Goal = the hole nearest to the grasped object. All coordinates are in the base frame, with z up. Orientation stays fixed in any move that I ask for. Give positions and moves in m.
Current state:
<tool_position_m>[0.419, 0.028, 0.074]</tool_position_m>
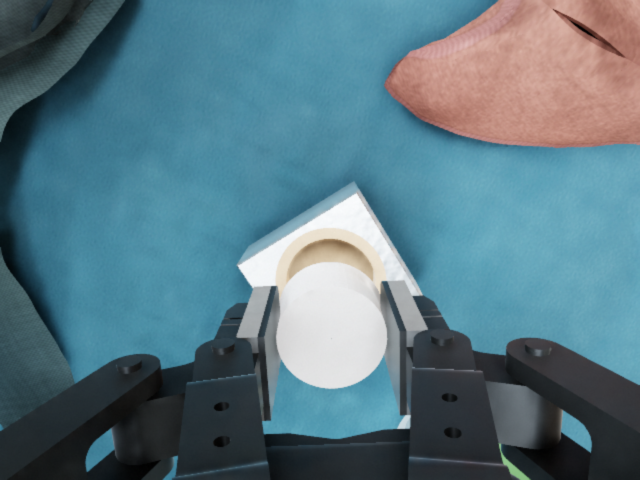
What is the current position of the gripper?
[0.419, 0.028, 0.074]
